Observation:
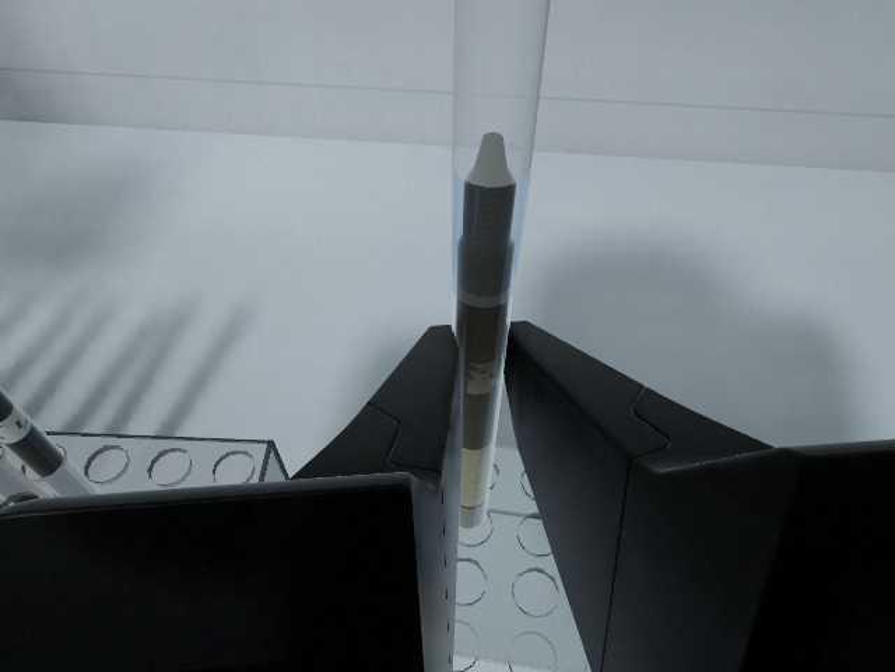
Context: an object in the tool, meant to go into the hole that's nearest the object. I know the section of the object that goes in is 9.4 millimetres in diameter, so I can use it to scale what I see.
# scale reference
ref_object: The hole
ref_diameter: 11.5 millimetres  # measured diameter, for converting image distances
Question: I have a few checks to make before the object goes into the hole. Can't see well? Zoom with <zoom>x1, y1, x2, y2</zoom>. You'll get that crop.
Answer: <zoom>390, 430, 540, 580</zoom>
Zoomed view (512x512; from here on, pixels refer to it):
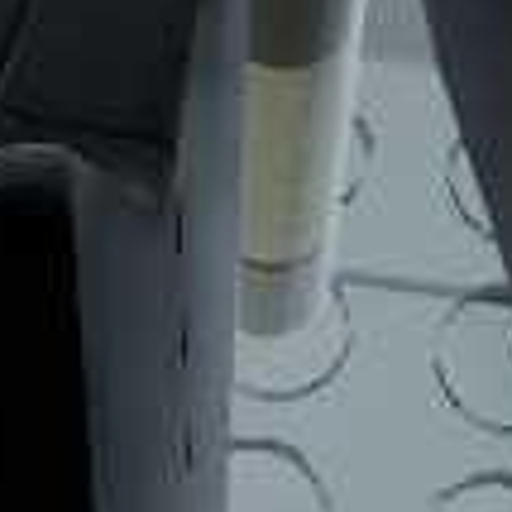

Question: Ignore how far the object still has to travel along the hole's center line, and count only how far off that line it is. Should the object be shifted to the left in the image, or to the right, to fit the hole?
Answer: It should be shifted to the right.

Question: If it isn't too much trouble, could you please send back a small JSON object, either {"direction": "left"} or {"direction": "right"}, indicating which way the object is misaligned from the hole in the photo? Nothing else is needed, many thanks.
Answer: {"direction": "left"}

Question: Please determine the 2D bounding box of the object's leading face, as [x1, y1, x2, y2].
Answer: [205, 225, 330, 345]

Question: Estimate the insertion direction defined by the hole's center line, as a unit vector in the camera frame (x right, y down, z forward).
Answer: [0.01, 0.62, 0.78]

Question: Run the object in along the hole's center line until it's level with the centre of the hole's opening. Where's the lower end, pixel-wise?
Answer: [266, 341]

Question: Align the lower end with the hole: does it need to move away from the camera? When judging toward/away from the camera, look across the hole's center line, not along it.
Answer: Yes

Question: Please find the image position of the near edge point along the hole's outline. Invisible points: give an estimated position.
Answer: [274, 394]

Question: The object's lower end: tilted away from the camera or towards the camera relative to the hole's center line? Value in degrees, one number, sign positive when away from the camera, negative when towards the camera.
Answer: 0

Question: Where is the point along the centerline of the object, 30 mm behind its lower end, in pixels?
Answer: [280, 94]

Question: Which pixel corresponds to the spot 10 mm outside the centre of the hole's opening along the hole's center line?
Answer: [278, 271]

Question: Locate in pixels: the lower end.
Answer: [267, 284]

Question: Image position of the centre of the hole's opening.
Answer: [276, 322]

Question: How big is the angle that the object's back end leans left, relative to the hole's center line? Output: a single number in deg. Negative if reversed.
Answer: -1

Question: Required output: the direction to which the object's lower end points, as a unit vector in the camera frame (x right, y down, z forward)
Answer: [0.00, 0.63, 0.78]

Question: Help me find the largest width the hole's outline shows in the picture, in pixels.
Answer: 144 px

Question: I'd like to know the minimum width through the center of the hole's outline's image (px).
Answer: 138 px
